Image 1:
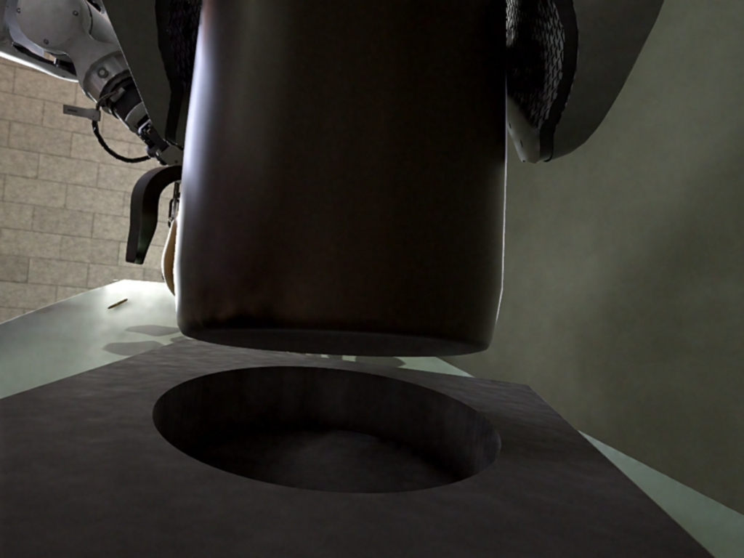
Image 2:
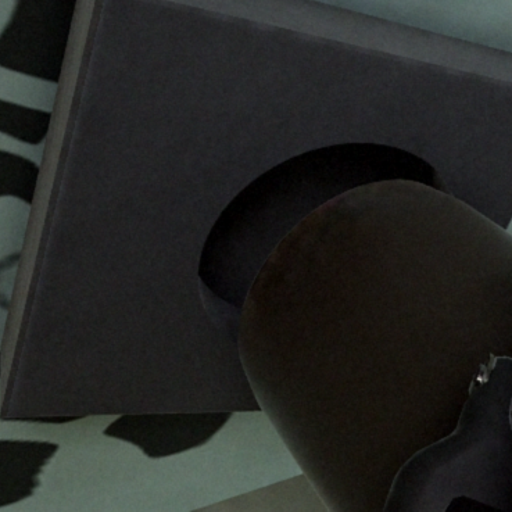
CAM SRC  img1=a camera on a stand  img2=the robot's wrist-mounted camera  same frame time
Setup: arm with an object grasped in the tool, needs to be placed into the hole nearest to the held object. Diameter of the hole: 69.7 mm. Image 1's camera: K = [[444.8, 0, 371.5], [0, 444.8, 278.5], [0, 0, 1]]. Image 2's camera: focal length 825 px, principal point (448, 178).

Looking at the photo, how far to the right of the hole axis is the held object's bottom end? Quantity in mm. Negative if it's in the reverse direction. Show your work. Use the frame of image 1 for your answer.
Leading end at (338, 347), hole at (332, 407)
Gap along the axis ≈ 13.1 mm
Pushed straight in, it lands at (330, 407)
Its miss has a component of 2.1 px to the left
Scale that way ≈ 4.67 px/mm
Offset = 2.1 / 4.67 = 0.4 mm
Answer: -0.4
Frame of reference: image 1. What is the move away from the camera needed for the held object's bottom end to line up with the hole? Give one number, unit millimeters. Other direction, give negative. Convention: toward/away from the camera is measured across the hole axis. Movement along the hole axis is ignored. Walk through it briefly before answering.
Image 1: leading end at (338, 347), hole at (332, 407)
Image 2: leading end at (352, 289), hole at (336, 258)
Let g be the gap along the axis, d the offset away from image 1's camera, and s the offset to the right in image 1
s ≈ -0.4 mm
In image 1 it looks 12.5 mm out along the axis: 0.95 g + 0.31 d = 12.5
In image 2 it looks 0.3 mm across the axis (right is positive): 0.84 d - 0.54 s = 0.3
Solving: g = 13.1 mm, d = 0.1 mm
Answer: -0.1
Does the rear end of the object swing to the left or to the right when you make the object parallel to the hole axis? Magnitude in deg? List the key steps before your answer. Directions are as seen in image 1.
Leading end at (338, 347)
50 mm back along its center line: (350, 136)
If it were straight, that would be at (365, 112)
The difference has a component of 13.3 px to the left
At about 4.46 px/mm, that's 13.3 / 4.46 = 3.0 mm
Its rear end leans asin(3.0 / 50) = 3° that way, so its leading end points to the right
Answer: 3° right
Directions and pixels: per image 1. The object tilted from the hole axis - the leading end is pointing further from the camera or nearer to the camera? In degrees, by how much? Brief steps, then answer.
If it were straight, the object would be seen about 79° from end-on
It's seen about 94° from end-on
Its rear end leans 94 - 79 = 15° further from the camera, so its leading end points nearer to the camera
Answer: 15° nearer
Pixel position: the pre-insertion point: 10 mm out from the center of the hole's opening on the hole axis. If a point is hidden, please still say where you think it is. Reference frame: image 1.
(338, 361)
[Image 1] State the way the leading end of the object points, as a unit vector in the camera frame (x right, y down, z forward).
[-0.04, 0.97, -0.23]
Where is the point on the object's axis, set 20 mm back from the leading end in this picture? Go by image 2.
(400, 336)
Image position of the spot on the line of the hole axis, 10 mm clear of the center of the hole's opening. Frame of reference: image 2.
(348, 282)
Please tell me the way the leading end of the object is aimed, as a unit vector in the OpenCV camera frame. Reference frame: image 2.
[-0.63, -0.47, 0.62]
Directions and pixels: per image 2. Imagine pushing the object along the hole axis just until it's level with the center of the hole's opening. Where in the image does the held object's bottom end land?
(336, 257)
